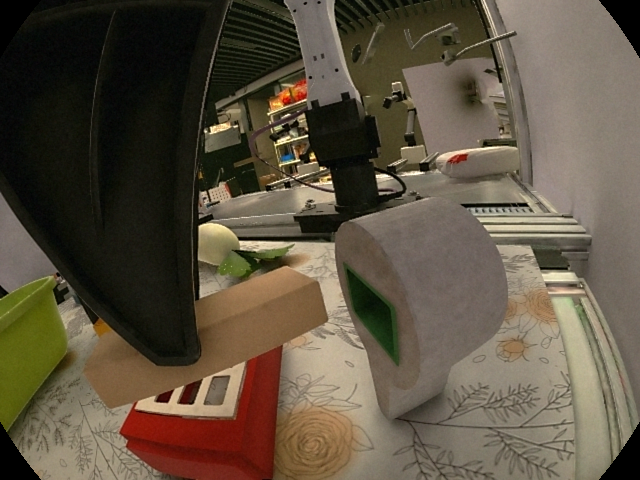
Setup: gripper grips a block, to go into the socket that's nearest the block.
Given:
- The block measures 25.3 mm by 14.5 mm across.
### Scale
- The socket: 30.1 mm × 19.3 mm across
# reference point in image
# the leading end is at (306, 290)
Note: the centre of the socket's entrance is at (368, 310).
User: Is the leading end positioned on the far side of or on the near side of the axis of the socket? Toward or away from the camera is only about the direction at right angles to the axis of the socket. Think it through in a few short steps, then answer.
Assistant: Leading end at (306, 290), socket at (368, 310)
Gap along the axis ≈ 15.6 mm
Pushed straight in, it lands at (348, 276)
Its miss has a component of 7.3 px to the far side
Scale that way ≈ 0.85 px/mm
Offset = 7.3 / 0.85 = 8.6 mm
So: Far side
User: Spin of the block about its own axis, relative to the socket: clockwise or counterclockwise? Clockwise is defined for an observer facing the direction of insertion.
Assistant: Counterclockwise
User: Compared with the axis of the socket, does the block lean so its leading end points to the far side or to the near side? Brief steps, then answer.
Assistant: If it were straight, the block would be seen about 84° from end-on
It's seen about 70° from end-on
Its rear end leans 84 - 70 = 14° to the near side, so its leading end points to the far side
So: Far side
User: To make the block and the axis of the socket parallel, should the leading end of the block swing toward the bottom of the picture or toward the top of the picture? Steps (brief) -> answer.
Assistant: Leading end at (306, 290)
50 mm back along its center line: (166, 347)
If it were straight, that would be at (173, 330)
The difference has a component of 16.3 px toward the bottom of the picture
At about 3.04 px/mm, that's 16.3 / 3.04 = 5.4 mm
Its rear end leans asin(5.4 / 50) = 6° that way, so its leading end points toward the top of the picture
So: Down
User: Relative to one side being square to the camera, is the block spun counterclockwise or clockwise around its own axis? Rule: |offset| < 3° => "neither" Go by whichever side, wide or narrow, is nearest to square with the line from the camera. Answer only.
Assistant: Clockwise
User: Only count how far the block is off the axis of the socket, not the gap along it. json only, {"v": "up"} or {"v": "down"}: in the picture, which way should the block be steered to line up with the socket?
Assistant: {"v": "down"}
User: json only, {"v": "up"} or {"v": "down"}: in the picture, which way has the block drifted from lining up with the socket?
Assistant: {"v": "up"}
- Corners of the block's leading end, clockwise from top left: (286, 264), (320, 280), (330, 321), (296, 298)
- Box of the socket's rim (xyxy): [345, 266, 394, 359]
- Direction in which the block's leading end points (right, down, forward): [0.84, -0.31, 0.45]
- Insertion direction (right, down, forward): [0.93, -0.29, 0.21]
